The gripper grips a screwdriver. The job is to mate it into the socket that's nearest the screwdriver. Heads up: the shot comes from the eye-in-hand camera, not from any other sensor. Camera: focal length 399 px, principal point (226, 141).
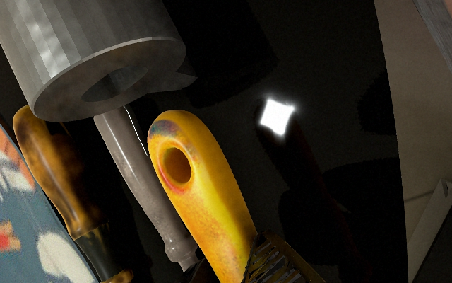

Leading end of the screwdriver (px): (163, 112)
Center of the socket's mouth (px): (114, 84)
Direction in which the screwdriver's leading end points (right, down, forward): [-0.46, -0.88, 0.11]
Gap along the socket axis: 14.2 mm
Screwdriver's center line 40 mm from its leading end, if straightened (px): (227, 238)
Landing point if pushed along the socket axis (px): (142, 69)
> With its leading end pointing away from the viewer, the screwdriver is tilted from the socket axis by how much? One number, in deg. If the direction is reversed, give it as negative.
1
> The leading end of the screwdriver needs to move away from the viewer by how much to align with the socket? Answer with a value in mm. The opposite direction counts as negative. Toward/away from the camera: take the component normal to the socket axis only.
2.2
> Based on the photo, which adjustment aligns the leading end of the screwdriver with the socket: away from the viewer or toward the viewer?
Away
